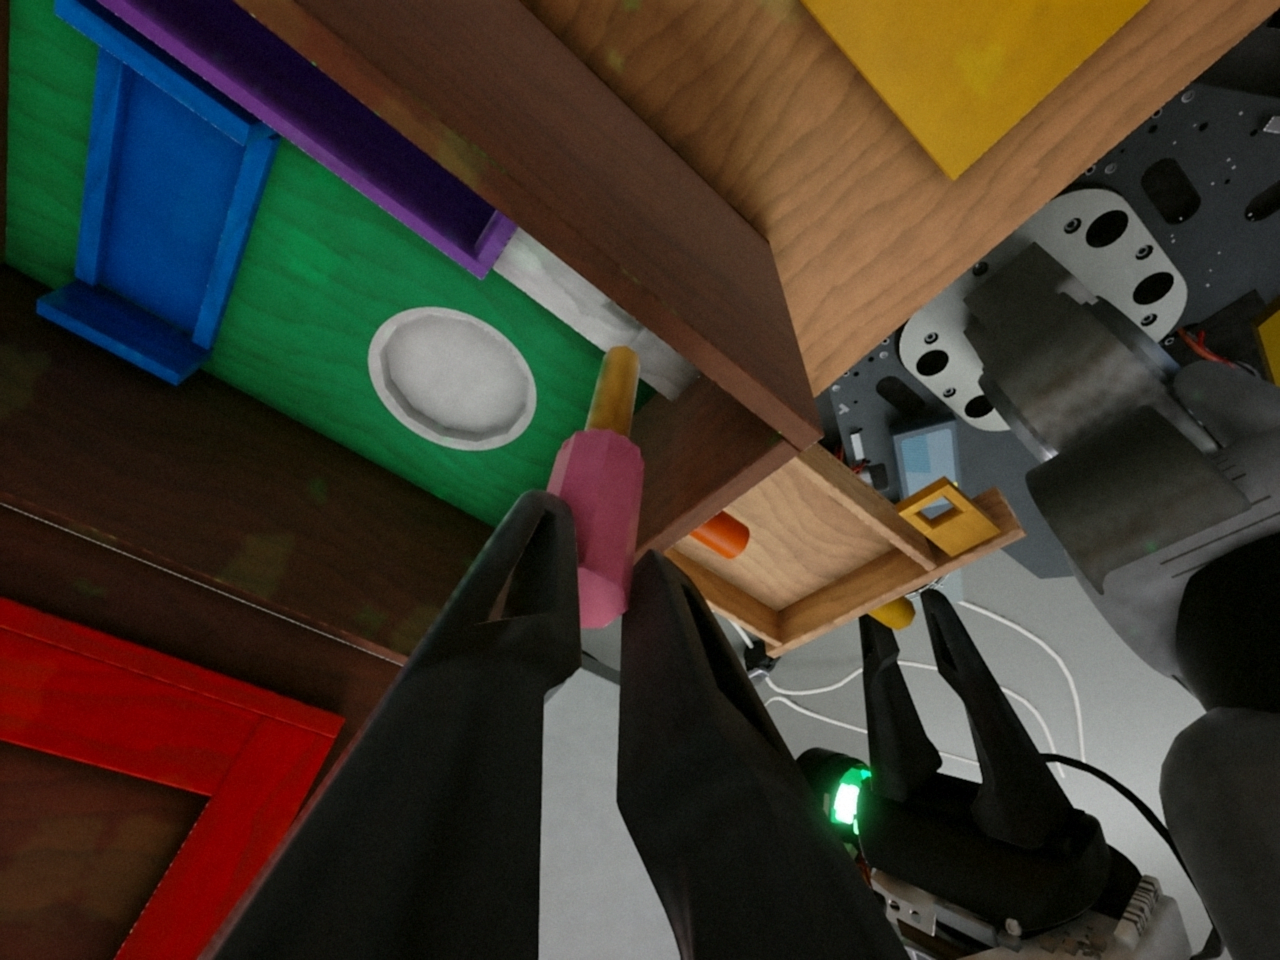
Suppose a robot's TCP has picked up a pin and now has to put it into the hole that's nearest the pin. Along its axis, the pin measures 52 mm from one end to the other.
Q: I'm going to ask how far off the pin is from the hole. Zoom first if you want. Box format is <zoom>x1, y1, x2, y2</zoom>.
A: <zoom>510, 230, 760, 480</zoom>
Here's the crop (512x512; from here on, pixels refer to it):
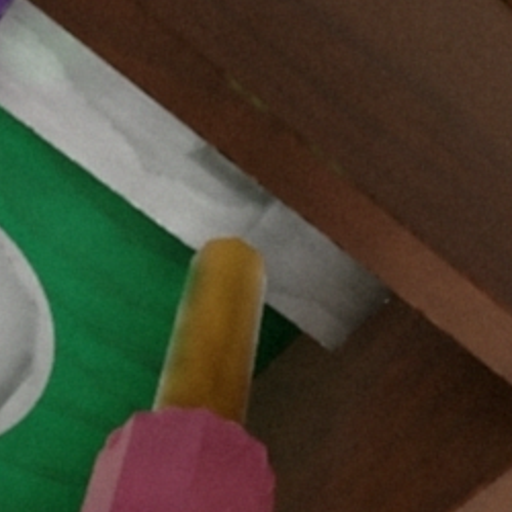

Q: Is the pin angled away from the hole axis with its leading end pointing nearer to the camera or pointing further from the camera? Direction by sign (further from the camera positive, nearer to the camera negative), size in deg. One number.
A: 0

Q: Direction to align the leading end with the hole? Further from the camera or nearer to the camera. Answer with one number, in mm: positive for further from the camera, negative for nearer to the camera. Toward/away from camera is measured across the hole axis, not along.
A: -3

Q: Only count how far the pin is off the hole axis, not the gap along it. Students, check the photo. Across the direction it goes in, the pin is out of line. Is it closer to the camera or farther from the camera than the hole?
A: Farther

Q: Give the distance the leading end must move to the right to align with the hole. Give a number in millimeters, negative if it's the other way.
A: 0

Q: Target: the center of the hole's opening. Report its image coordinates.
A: [255, 149]

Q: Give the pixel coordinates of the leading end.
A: [232, 252]

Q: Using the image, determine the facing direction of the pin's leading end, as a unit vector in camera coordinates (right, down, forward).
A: [0.08, -0.67, 0.74]

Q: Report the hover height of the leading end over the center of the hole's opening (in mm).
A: 13

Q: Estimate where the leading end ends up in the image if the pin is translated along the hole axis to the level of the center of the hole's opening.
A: [244, 183]

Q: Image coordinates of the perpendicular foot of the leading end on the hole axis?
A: [244, 216]
